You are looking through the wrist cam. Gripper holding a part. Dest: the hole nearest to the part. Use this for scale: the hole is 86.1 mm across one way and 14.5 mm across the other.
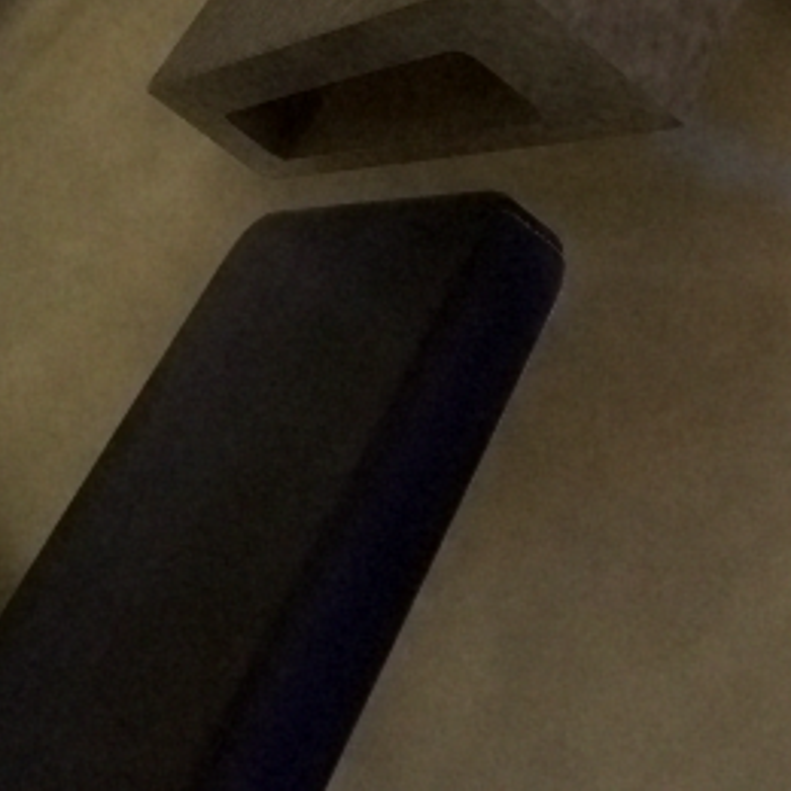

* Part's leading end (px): (394, 216)
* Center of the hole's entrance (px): (355, 114)
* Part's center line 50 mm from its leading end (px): (197, 567)
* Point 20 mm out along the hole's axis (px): (280, 236)
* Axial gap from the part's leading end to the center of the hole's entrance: 9 mm
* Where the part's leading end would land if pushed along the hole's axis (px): (424, 163)
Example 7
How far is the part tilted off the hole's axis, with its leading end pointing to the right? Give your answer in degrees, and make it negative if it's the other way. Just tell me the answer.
-1
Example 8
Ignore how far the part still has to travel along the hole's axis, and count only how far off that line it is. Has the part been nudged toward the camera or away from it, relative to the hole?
Away from it
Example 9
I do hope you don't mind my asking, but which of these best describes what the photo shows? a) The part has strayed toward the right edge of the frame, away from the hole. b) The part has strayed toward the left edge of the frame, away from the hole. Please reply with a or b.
a
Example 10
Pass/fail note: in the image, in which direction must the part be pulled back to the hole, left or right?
Left
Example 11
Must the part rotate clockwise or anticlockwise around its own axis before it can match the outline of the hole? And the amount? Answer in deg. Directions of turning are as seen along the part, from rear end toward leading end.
Anticlockwise, 1 degree
